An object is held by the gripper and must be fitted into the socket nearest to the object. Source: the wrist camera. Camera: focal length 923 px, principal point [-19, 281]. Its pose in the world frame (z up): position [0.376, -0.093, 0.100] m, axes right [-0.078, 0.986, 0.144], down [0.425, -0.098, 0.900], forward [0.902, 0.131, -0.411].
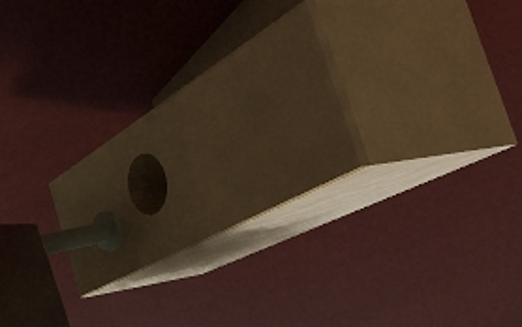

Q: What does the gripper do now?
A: Swing the object's rear end 2° toward the top of the picture and 4° to the far side, pivoting on its leading end. Move the object 5.9 mm toward the top of the picture and 5.7 mm to the near side. Then guide it straight in.

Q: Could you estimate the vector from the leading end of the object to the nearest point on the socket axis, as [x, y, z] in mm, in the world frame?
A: [-7.5, 1.6, -2.9]

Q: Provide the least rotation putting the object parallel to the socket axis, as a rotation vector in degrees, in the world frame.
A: [4, -1, 3]

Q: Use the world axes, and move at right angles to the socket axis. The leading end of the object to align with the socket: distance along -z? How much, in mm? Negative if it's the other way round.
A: 2.9

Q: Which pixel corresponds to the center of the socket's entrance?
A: [146, 184]

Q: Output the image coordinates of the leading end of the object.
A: [109, 230]

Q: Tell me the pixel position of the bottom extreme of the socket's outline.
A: [151, 215]

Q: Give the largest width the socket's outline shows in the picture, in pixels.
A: 63

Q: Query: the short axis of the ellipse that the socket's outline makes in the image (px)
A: 39

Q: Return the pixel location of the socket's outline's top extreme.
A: [142, 153]

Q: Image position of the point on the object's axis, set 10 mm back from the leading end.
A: [57, 241]

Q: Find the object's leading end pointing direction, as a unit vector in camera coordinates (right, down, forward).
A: [0.83, -0.19, 0.51]

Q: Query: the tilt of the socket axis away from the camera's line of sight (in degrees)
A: 52

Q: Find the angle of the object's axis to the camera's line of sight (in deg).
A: 51

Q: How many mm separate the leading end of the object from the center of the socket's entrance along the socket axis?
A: 3.7 mm

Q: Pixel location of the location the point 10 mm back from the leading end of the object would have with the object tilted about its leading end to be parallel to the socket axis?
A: [53, 239]

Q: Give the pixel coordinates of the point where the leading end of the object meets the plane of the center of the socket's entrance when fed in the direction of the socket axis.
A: [129, 227]
